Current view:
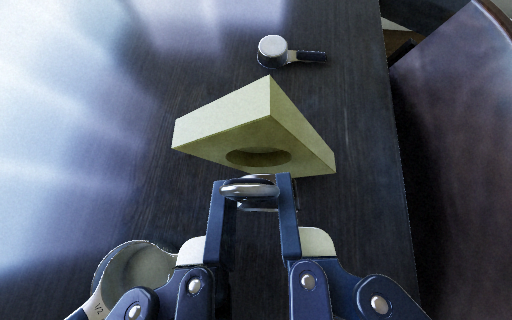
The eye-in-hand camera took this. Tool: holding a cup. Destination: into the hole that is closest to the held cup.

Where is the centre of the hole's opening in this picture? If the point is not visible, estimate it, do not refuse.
(258, 158)

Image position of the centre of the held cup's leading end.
(264, 180)

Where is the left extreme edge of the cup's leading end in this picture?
(234, 179)

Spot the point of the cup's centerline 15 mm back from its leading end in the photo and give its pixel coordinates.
(264, 196)

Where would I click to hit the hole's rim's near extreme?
(258, 146)

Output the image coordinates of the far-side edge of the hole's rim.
(259, 167)

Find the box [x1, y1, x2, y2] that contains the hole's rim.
[225, 146, 292, 167]

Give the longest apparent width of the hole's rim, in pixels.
67

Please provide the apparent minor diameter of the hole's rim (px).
20

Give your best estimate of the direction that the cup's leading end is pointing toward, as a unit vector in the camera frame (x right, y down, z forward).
[0.02, -0.95, 0.31]

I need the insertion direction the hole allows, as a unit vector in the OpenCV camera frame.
[0.01, -0.96, 0.29]

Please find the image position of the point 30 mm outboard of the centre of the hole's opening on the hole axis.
(258, 190)

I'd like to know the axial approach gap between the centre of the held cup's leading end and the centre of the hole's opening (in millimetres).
20

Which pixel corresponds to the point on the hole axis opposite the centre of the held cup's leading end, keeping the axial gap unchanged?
(258, 179)

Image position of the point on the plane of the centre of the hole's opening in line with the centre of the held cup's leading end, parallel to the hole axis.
(264, 159)

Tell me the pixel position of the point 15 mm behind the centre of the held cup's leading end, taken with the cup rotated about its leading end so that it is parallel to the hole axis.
(264, 196)

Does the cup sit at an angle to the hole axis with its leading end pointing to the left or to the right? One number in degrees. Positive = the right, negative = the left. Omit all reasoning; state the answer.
0.4

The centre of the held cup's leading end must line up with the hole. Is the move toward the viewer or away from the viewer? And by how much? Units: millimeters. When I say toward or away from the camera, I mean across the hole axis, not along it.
Hard to tell from this view: somewhere between 10 mm toward and 3 mm away. I'd look again from closer, or from another side.

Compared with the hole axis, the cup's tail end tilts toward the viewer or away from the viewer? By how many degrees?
1.2° toward
